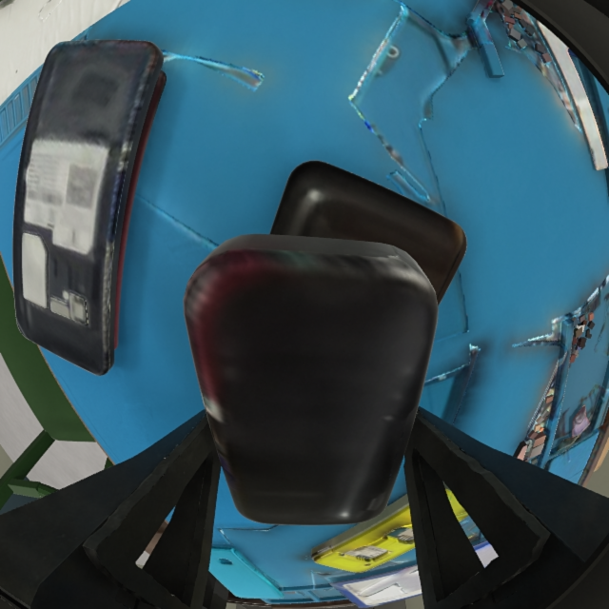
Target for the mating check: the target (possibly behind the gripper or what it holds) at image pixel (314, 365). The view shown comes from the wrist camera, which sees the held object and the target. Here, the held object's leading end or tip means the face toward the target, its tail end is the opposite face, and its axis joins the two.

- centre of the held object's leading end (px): x=318, y=416
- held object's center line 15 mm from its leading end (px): x=319, y=453
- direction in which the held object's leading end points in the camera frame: [0.01, -0.47, 0.88]
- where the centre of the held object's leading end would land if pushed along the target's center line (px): x=317, y=382
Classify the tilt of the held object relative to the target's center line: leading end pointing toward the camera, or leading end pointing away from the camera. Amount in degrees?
toward, 8°
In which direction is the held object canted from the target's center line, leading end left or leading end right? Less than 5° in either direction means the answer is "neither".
neither
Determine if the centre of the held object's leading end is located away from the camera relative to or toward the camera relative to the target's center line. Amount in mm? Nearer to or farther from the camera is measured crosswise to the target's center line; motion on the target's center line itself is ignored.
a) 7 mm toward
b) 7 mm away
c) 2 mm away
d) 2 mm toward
b
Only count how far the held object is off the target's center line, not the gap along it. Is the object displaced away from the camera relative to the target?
Yes
